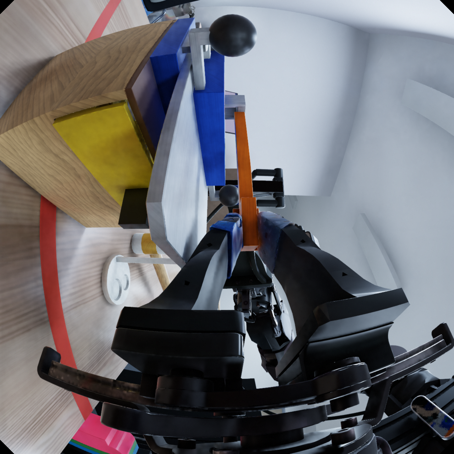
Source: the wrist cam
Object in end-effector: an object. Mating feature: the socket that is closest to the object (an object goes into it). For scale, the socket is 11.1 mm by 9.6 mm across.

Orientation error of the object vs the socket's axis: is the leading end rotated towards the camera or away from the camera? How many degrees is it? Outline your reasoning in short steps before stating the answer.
If it were straight, the object would be seen about 38° from end-on
It's seen about 47° from end-on
Its rear end leans 47 - 38 = 9° away from the camera, so its leading end points towards the camera
Final answer: Towards, 9°
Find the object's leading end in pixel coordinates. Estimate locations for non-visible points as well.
(239, 113)
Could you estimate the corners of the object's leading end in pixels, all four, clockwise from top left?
(234, 111), (244, 111), (244, 115), (234, 115)
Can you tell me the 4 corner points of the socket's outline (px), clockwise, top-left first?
(222, 107), (237, 107), (236, 116), (222, 116)
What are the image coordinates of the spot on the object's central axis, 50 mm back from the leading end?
(243, 168)
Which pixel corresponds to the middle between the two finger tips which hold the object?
(247, 214)
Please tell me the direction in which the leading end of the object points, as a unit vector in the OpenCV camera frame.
[-0.03, -0.97, 0.23]
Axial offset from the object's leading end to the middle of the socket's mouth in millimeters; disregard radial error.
3.4 mm
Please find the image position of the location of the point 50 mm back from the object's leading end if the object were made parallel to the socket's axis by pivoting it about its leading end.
(242, 162)
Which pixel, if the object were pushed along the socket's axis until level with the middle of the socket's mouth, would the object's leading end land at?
(239, 111)
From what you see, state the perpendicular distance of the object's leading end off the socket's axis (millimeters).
7.3 mm
